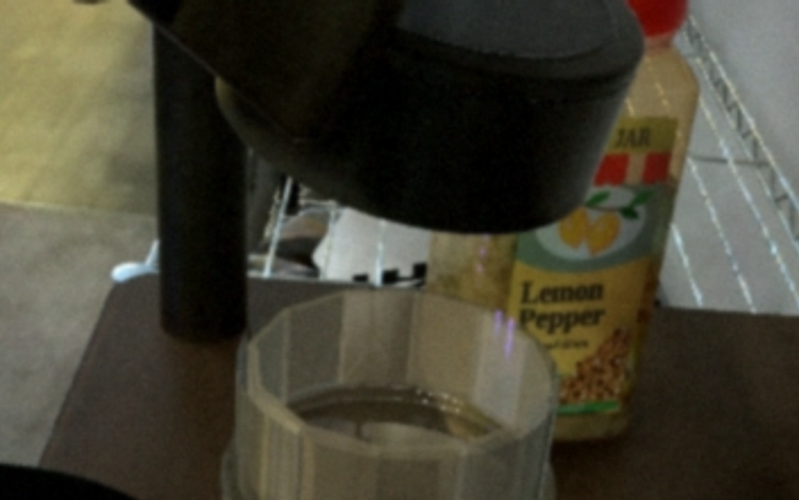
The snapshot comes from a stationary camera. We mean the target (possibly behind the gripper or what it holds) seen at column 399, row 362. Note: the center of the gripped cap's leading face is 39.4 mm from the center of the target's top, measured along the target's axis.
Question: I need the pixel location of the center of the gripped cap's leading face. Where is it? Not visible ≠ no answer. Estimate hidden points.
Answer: [408, 123]

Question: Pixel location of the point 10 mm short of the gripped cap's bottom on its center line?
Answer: [427, 59]

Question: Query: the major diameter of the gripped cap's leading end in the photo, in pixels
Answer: 389 px

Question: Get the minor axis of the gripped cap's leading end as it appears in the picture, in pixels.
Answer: 179 px

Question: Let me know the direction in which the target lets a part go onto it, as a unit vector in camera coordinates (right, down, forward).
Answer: [-0.09, 0.85, 0.53]

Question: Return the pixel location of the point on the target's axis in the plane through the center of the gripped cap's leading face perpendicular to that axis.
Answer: [421, 125]

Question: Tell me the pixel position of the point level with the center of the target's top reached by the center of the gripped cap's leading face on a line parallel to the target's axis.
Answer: [388, 360]

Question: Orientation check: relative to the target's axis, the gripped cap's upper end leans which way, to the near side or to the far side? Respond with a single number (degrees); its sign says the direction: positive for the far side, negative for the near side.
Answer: -6.1

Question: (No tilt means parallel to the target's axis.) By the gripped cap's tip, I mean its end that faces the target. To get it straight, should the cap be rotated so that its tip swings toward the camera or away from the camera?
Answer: Toward the camera

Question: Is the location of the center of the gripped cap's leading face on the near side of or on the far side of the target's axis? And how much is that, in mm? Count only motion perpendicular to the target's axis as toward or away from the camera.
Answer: 0 mm

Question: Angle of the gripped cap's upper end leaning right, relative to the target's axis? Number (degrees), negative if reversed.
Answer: 10.5

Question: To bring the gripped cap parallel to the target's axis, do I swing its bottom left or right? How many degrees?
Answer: right, 10.5 degrees

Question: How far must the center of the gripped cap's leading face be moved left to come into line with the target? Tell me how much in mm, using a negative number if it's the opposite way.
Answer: -2

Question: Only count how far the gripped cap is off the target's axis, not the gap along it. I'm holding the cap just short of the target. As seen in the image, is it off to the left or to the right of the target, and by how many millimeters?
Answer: To the left, 2 mm
